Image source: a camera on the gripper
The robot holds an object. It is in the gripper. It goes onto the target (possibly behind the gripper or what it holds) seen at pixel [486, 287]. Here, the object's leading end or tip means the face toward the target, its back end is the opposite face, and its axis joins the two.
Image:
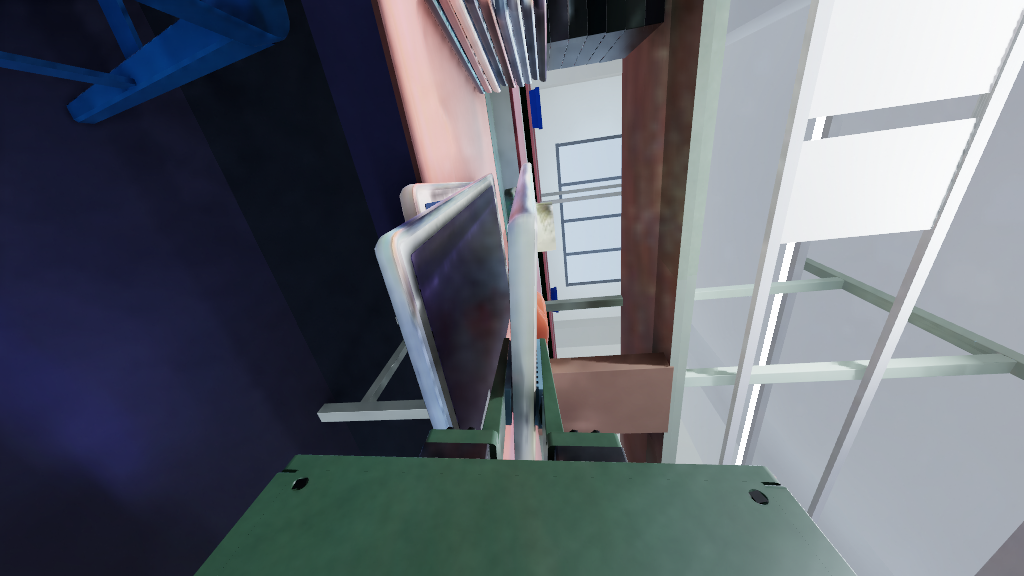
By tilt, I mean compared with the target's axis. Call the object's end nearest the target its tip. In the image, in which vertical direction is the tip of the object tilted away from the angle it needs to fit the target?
Up
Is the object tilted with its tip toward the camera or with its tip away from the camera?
It's tilted 5° with its tip toward the camera.
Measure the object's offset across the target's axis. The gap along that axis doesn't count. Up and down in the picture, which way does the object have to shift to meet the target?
Down
